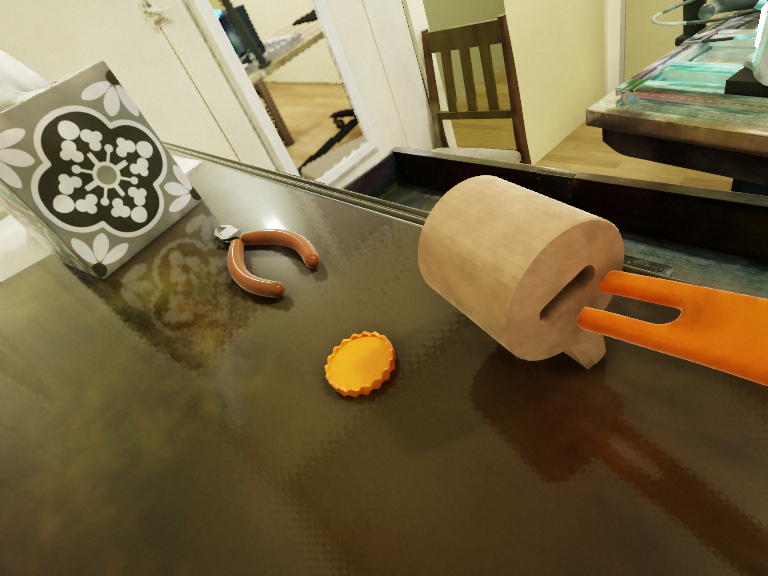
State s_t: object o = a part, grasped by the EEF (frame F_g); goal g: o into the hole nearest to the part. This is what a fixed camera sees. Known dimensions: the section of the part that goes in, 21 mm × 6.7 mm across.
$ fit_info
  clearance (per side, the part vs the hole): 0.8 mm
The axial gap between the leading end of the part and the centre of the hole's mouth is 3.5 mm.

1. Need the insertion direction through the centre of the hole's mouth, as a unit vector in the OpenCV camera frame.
[-0.47, -0.45, 0.76]
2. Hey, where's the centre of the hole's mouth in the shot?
(567, 295)
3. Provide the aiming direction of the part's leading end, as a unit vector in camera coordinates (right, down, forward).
[-0.48, -0.19, 0.86]
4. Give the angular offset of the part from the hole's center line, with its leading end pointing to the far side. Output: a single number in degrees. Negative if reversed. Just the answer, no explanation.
7
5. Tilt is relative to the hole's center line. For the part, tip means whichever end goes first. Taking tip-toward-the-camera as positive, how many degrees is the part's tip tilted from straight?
-7 degrees
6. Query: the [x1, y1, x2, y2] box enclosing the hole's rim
[539, 265, 594, 324]
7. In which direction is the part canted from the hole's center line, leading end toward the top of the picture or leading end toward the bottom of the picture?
down
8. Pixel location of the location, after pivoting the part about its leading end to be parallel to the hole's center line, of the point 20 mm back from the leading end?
(656, 333)
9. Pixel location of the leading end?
(593, 298)
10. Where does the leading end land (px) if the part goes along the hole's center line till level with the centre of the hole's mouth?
(584, 293)
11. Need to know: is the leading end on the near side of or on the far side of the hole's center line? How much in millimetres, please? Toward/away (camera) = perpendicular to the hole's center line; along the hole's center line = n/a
6.9 mm to the far side
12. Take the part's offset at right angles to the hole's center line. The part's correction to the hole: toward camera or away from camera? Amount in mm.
Toward camera, 6.9 mm.
